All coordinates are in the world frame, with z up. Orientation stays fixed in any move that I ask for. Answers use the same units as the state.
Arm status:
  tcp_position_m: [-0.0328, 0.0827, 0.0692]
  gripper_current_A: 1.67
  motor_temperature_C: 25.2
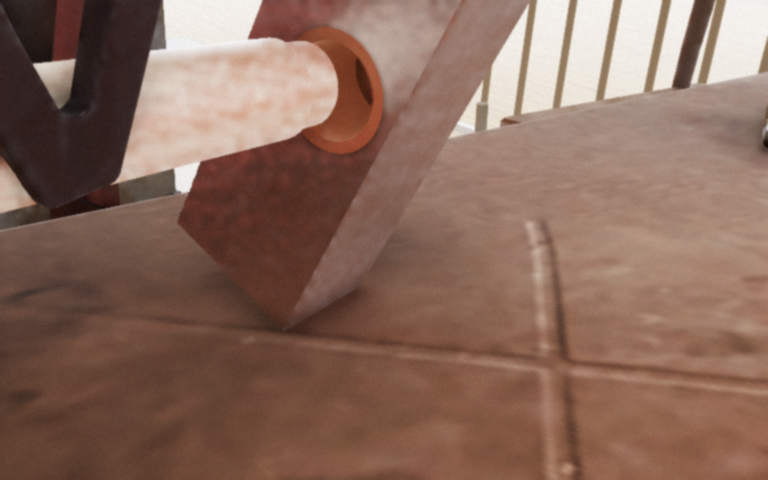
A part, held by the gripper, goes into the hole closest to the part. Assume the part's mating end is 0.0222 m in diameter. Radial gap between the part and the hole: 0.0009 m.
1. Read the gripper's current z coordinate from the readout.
0.0692 m

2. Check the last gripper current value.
1.67 A

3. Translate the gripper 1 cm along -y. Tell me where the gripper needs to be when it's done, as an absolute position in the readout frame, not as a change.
[-0.0328, 0.0727, 0.0692]
